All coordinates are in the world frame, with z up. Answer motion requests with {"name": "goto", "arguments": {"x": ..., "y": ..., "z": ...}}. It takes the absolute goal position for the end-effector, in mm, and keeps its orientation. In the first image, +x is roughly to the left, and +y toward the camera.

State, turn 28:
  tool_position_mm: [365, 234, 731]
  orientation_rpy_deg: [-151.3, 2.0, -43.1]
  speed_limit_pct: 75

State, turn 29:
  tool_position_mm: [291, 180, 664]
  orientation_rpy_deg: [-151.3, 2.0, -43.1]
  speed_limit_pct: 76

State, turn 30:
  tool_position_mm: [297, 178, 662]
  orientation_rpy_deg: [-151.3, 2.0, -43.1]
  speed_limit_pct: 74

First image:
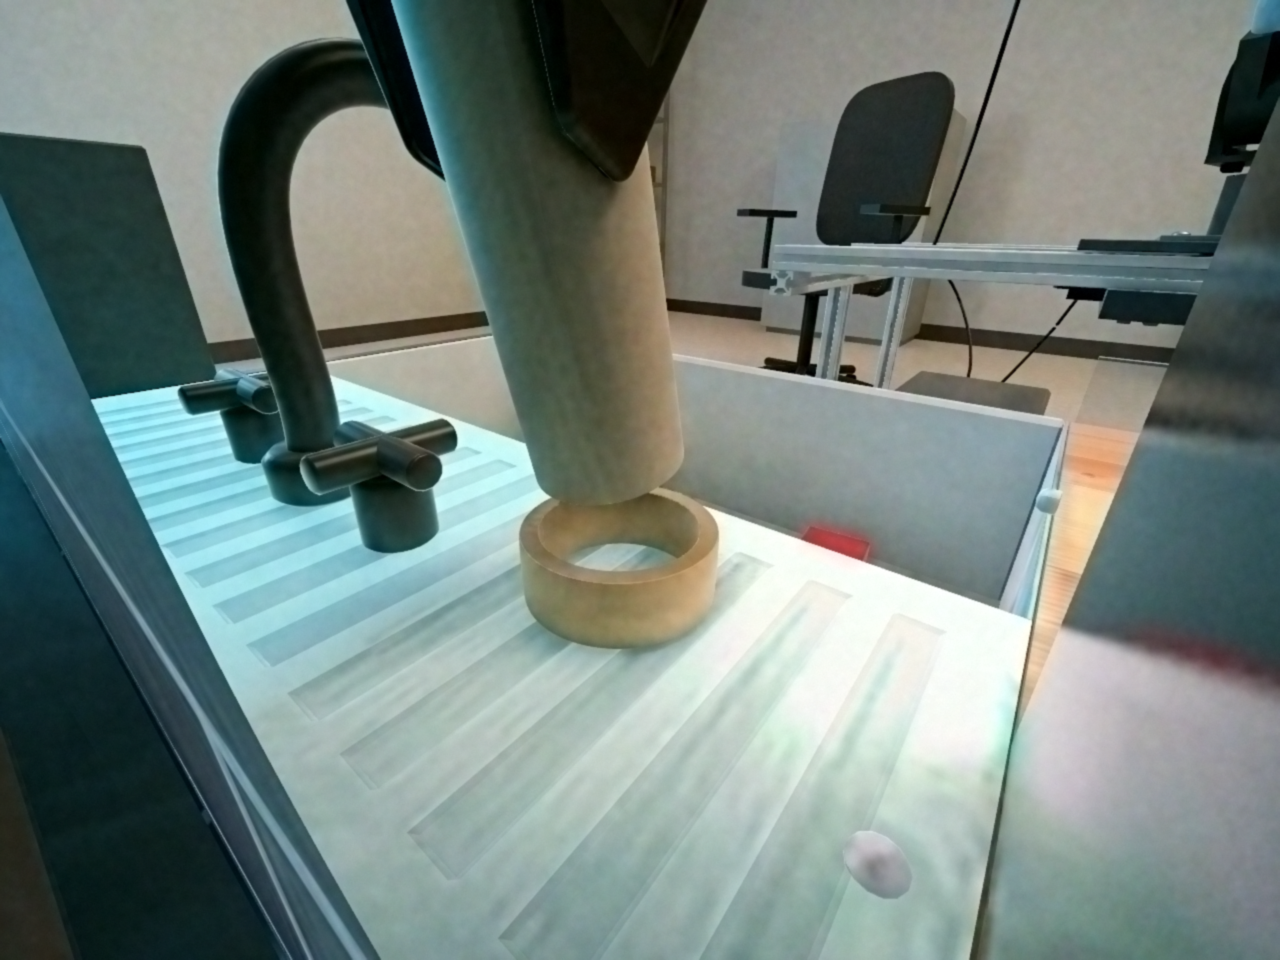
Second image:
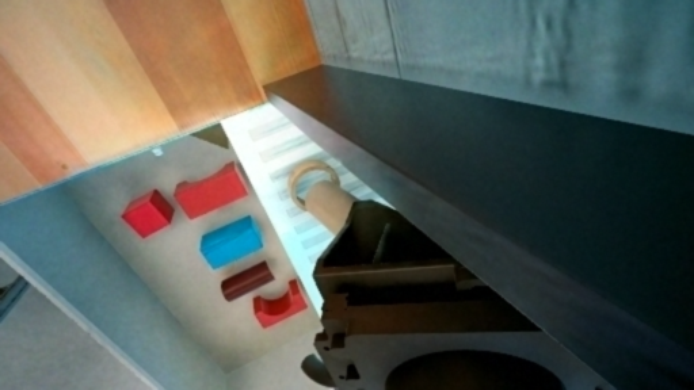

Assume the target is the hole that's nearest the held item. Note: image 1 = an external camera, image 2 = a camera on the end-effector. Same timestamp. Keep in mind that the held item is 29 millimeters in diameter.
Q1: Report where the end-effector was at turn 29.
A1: [291, 180, 664]

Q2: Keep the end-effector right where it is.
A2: {"name": "goto", "arguments": {"x": 297, "y": 178, "z": 662}}
